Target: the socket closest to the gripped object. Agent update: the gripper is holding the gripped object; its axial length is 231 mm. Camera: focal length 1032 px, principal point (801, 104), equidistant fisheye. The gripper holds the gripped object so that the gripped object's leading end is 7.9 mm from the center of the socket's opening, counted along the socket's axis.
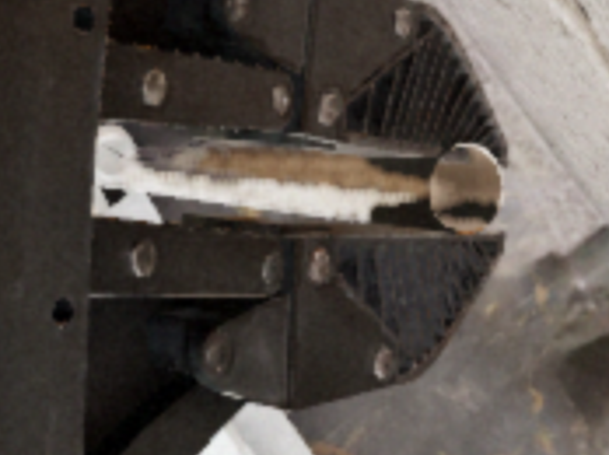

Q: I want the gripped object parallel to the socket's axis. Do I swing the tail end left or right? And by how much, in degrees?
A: 11° left

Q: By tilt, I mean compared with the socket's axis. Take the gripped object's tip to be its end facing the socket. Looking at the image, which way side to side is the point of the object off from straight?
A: Left

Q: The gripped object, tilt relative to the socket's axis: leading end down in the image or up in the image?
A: Down

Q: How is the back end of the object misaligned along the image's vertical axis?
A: Tilted up

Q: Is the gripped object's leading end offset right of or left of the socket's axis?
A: Right
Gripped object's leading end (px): (137, 168)
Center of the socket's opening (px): (113, 160)
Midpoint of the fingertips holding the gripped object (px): (450, 196)
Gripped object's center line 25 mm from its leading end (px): (153, 169)
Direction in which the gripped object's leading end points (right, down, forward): [-0.78, 0.04, 0.63]
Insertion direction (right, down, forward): [-0.64, -0.03, 0.77]
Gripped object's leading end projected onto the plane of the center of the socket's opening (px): (135, 166)
